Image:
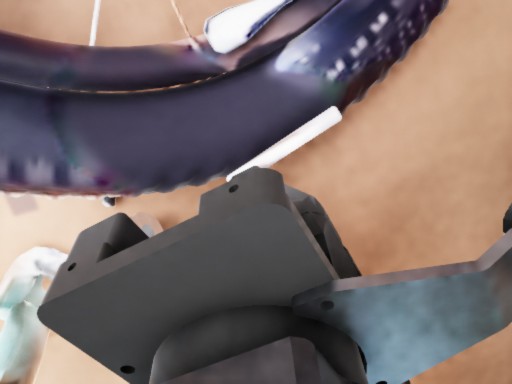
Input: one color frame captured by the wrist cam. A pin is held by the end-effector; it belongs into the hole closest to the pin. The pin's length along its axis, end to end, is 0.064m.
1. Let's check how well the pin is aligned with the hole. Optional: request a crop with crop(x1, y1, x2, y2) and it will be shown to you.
crop(90, 110, 310, 330)
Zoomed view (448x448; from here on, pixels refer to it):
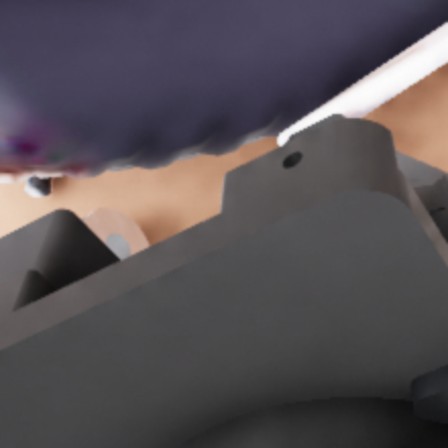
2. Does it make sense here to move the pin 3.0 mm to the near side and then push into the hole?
Not yet. That move goes the wrong way. Tilt the pin's back end 3.9 degrees to the near side, pivoting on its leading end. Shift the pin 3.0 mm to the far side. Then guide it straight in.
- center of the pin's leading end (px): (285, 148)
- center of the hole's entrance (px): (118, 248)
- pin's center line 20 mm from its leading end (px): (348, 106)
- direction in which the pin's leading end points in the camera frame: [-0.79, 0.49, 0.38]
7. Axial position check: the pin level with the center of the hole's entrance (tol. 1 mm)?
no
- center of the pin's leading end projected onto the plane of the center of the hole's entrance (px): (111, 252)
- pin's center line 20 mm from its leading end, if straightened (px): (348, 110)
